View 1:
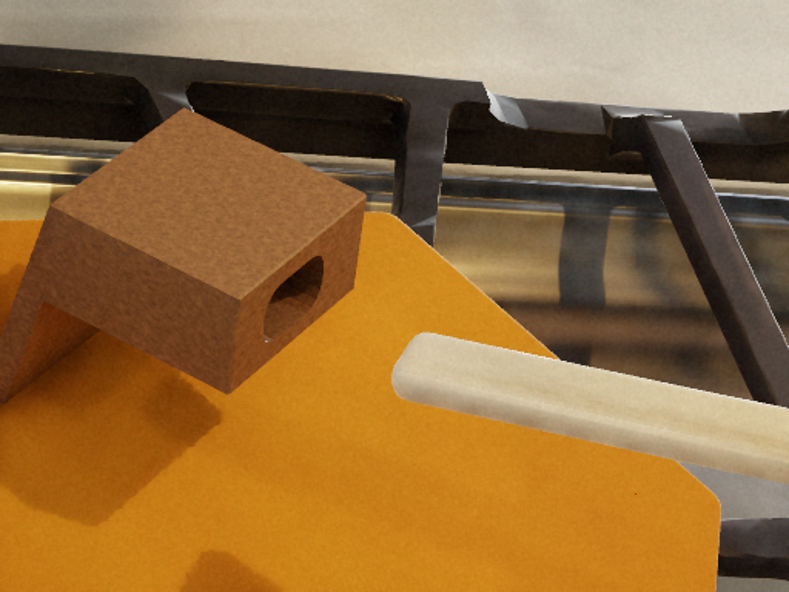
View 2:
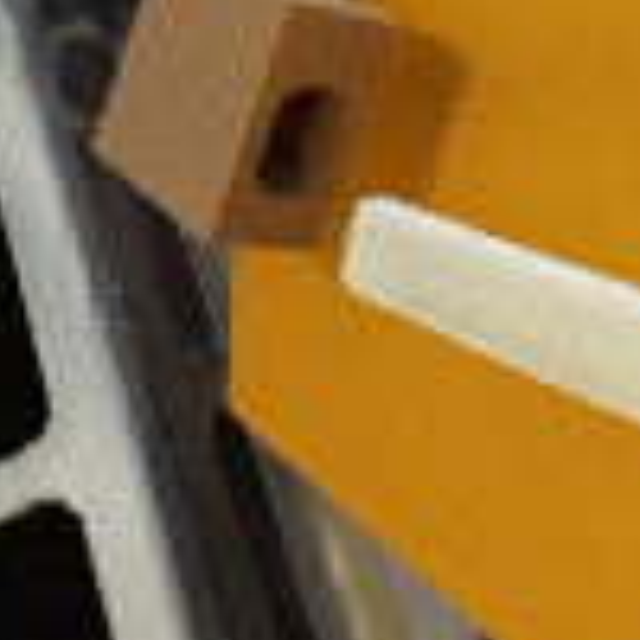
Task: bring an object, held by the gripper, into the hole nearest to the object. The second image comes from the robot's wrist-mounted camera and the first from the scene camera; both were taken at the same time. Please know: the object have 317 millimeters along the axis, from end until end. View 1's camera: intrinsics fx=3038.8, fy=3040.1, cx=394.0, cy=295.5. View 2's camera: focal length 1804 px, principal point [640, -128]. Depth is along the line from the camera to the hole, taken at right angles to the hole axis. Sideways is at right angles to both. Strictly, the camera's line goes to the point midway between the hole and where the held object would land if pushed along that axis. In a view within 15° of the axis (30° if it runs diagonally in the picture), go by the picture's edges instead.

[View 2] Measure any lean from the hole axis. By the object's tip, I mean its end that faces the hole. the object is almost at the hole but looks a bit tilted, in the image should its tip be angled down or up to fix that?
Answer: its tip should be angled up.
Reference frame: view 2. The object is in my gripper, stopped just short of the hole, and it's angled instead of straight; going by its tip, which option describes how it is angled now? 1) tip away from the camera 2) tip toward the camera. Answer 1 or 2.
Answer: 1
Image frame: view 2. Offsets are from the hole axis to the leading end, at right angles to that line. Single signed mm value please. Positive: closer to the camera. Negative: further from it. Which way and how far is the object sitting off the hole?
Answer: 0.6
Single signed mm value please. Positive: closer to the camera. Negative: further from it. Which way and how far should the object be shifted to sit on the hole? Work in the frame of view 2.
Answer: -0.6
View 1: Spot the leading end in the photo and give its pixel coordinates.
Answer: [400, 362]
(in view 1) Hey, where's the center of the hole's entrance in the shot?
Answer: [293, 298]
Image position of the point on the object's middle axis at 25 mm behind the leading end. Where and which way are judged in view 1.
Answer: [530, 392]
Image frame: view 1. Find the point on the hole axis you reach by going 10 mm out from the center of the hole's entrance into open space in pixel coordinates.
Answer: [338, 320]
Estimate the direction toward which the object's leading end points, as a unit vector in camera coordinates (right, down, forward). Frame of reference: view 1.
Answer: [-0.94, -0.21, 0.28]
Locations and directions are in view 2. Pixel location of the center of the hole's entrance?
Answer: [300, 141]
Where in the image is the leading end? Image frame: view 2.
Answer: [362, 241]
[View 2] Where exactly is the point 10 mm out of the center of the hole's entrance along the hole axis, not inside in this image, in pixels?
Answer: [332, 163]
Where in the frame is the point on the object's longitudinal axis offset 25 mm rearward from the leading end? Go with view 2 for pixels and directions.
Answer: [448, 275]
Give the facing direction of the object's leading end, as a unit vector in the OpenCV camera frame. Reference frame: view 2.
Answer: [-0.63, -0.04, 0.78]
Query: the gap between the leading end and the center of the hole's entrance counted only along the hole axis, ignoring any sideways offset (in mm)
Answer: 27.5
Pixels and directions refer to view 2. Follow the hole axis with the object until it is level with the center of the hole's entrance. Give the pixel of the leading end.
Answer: [272, 174]
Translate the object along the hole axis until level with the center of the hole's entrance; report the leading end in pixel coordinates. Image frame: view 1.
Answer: [276, 300]
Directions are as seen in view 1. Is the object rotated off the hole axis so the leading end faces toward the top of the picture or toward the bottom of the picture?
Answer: Down
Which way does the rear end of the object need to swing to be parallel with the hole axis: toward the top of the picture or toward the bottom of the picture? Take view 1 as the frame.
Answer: Down
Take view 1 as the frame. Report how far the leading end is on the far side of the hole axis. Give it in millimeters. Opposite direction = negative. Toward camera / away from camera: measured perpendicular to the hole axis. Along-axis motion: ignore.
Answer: -7.0
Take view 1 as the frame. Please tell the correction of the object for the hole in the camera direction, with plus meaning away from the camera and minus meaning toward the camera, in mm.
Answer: +7.0 mm
